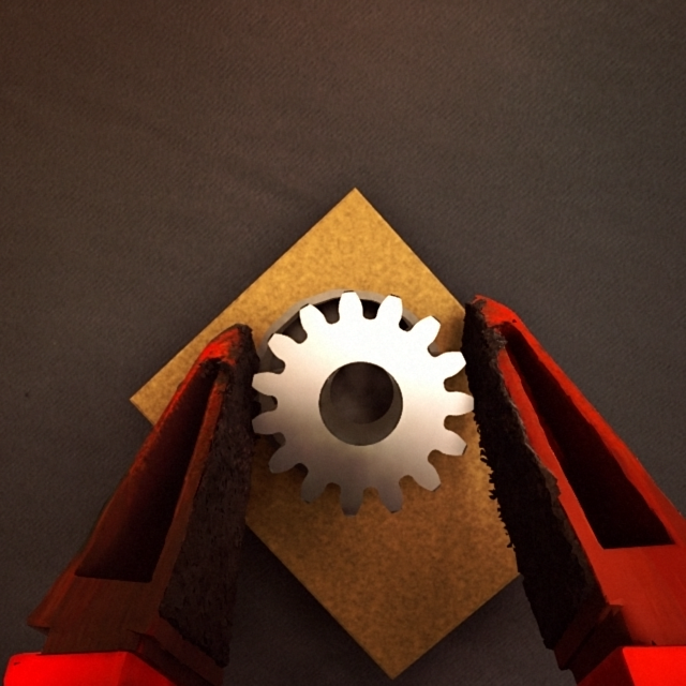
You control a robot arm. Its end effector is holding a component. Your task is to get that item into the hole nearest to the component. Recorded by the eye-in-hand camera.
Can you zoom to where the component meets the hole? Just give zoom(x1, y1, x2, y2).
zoom(170, 160, 500, 490)
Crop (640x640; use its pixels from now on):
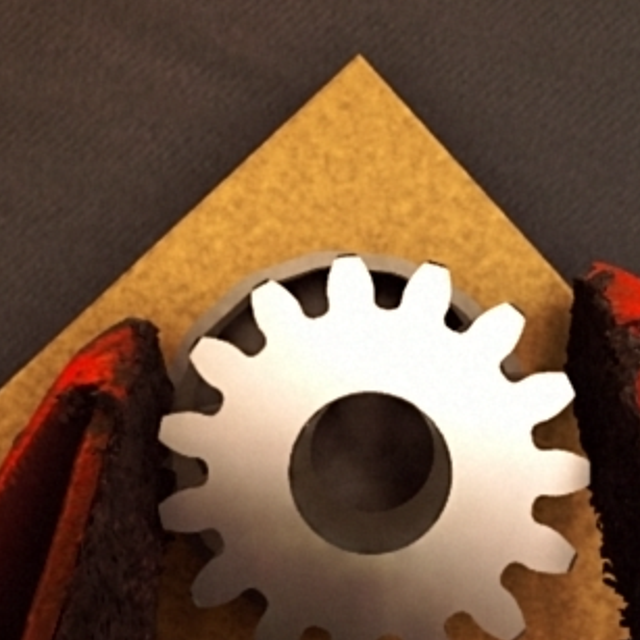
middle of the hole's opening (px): x=343, y=440
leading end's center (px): x=372, y=450
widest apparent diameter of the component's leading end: 346 px
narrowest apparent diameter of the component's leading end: 341 px
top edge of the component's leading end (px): x=372, y=277
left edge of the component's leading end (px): x=199, y=449
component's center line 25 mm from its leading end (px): x=370, y=472
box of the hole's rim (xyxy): [172, 266, 519, 609]
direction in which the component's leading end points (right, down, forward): [0.05, 0.01, 1.00]
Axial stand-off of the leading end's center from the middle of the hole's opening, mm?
Unclear from nearly end-on: about 0 to 6 mm. A side view would settle it.
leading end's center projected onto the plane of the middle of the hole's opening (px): x=372, y=447
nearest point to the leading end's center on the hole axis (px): x=343, y=443
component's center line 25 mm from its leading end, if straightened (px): x=374, y=495
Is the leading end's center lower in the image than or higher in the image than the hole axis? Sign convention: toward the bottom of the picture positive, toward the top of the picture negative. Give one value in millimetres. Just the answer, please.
+0.8
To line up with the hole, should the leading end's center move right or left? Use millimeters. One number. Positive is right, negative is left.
-3.5
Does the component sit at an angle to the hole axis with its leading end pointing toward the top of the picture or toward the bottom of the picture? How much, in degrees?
down, 5 degrees
